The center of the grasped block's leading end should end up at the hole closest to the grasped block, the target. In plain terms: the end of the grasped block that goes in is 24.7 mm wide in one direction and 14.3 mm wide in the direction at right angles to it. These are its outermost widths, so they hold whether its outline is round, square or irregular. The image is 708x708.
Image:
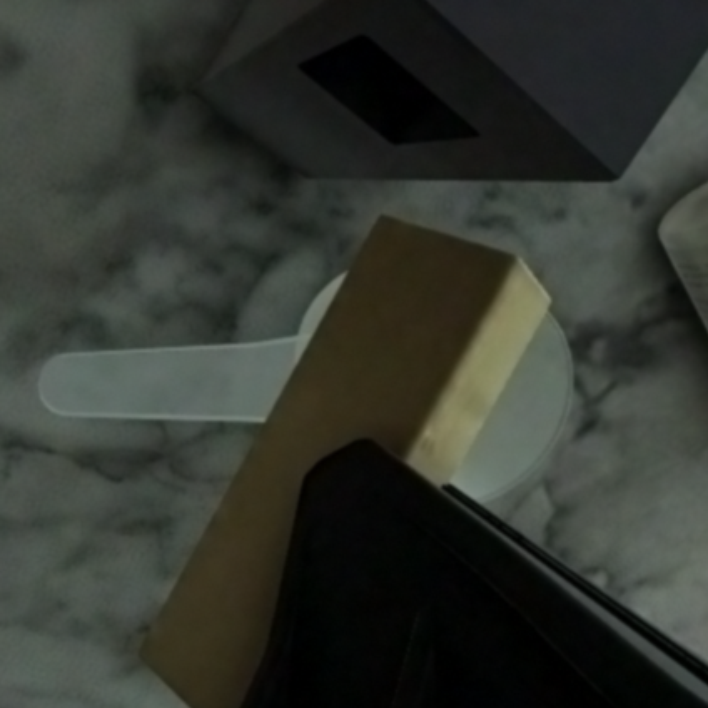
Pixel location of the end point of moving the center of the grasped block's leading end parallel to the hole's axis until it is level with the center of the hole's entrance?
(494, 211)
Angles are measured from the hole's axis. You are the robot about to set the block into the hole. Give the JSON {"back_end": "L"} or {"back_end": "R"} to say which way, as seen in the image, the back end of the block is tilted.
{"back_end": "R"}
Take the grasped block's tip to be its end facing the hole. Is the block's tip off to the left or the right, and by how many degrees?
The left, 4°
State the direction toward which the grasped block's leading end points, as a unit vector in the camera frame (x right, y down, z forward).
[0.48, -0.87, -0.04]
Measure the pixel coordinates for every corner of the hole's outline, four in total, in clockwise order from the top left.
(295, 65), (363, 32), (483, 136), (392, 145)
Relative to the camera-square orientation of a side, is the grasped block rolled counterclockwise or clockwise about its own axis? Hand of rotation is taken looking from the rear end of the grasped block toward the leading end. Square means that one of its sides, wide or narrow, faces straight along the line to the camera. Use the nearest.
counterclockwise
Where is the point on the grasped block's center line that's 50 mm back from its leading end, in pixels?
(296, 558)
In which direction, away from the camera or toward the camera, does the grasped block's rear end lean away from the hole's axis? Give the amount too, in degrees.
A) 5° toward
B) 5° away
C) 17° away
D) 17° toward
A
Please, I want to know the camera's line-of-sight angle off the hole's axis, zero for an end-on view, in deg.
75°
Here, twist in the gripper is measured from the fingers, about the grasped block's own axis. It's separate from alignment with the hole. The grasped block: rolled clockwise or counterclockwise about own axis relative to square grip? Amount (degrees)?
clockwise, 19°
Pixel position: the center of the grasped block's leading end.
(465, 254)
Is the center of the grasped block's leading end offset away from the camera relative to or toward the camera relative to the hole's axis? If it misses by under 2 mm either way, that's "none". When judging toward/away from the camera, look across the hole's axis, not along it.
away
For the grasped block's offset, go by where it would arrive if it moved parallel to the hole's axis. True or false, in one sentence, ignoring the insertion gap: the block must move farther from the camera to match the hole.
False, it must not move farther from the camera.
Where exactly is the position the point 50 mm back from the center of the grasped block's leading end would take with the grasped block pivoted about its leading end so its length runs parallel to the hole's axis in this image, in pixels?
(276, 540)
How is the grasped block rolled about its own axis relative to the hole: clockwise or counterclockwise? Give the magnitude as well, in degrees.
clockwise, 29°
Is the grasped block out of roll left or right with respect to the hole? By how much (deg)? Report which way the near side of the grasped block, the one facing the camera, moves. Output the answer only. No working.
right, 29°
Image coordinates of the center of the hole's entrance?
(380, 97)
